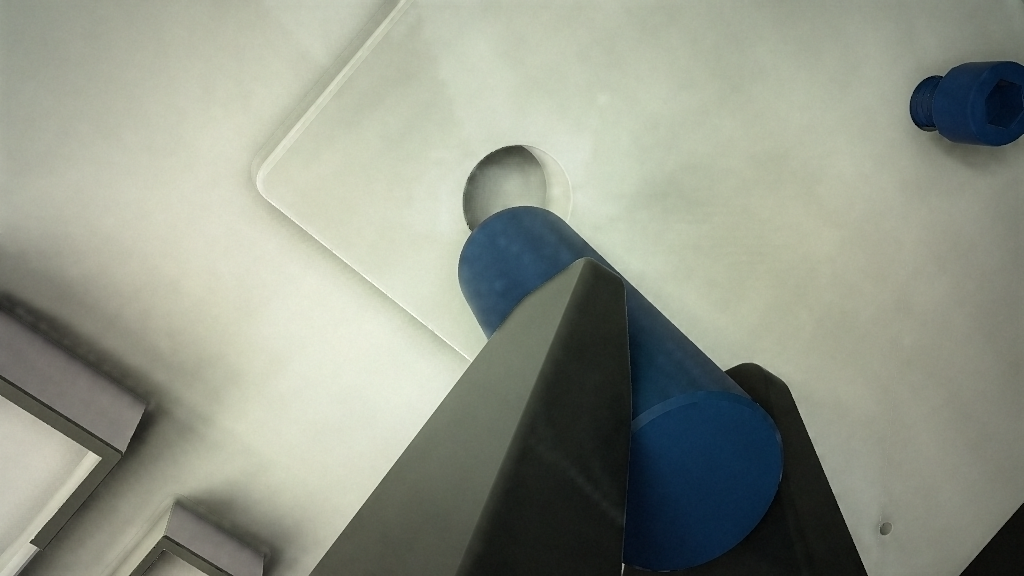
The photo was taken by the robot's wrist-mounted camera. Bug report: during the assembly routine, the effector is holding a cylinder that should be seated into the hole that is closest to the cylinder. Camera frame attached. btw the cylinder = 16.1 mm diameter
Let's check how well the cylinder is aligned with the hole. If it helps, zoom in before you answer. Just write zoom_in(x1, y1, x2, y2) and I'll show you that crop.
zoom_in(250, 96, 730, 576)
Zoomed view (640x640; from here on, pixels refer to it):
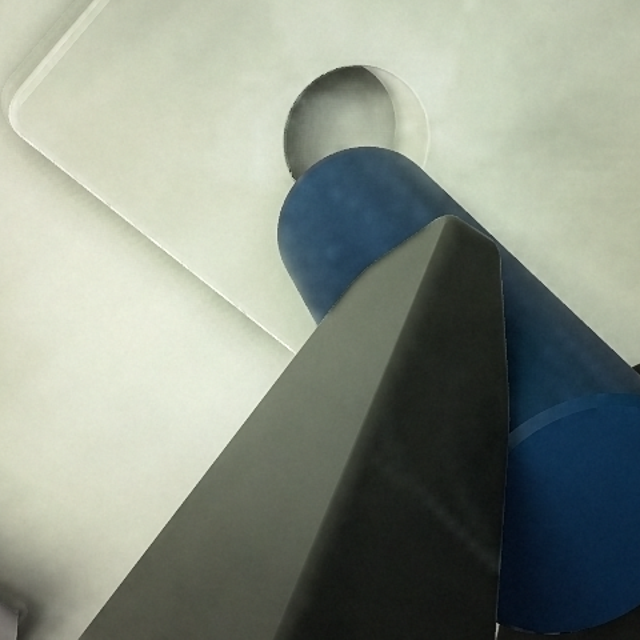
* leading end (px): (359, 226)
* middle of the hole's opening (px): (357, 140)
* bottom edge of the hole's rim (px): (357, 213)
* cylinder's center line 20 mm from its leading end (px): (425, 312)
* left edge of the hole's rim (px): (284, 143)
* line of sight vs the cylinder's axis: 26°
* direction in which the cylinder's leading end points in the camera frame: [-0.26, -0.37, 0.89]
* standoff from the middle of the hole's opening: 22 mm
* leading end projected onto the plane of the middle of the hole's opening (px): (312, 187)
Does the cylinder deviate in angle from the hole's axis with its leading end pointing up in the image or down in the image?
up
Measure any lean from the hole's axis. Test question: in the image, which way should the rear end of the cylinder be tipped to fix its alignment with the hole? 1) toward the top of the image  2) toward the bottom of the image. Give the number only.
1
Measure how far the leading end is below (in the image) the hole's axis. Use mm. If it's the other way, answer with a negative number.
5
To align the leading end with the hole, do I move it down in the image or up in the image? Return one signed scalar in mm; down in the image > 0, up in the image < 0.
-5
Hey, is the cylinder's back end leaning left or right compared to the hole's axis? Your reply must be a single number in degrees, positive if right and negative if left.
1
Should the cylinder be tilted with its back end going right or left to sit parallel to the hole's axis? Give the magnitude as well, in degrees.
1° left
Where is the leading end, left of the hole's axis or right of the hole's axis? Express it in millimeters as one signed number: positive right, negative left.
-5
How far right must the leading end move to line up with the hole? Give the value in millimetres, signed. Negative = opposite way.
5
